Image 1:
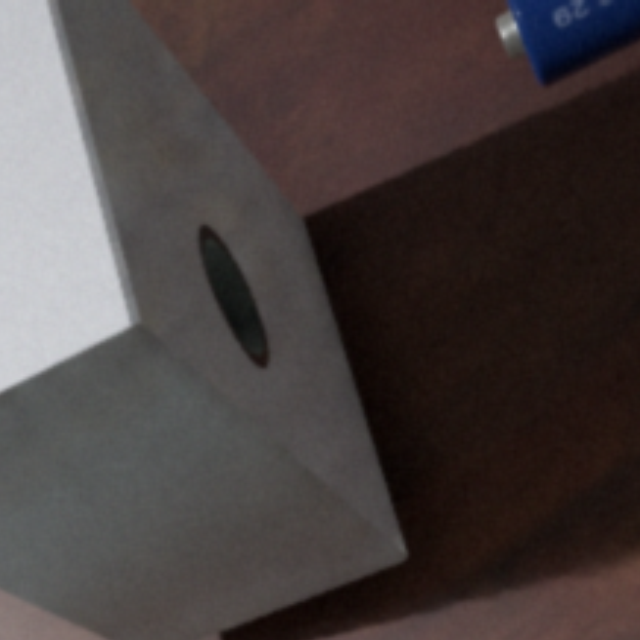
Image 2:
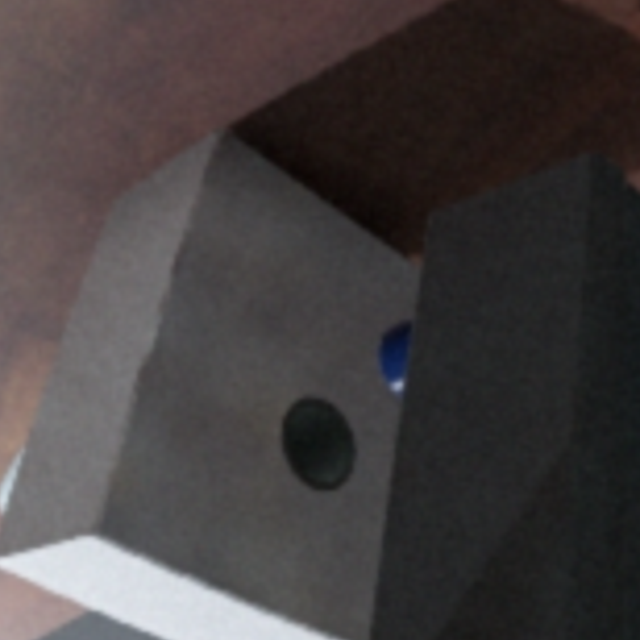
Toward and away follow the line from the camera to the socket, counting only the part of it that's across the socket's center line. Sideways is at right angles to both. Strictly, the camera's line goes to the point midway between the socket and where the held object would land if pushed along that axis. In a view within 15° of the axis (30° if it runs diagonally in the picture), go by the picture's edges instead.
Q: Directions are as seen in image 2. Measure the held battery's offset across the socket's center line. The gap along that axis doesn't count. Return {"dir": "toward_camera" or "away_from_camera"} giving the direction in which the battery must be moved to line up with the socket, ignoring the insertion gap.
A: {"dir": "away_from_camera"}

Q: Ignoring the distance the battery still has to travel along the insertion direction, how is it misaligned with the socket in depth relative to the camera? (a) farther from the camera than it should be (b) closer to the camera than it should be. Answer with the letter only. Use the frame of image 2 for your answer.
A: b

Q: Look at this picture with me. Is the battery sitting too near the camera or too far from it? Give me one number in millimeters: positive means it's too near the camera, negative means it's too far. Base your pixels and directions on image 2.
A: +8.6 mm

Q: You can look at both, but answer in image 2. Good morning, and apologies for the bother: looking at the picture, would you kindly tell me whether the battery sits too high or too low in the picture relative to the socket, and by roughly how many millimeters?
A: Too high, by 6.1 mm
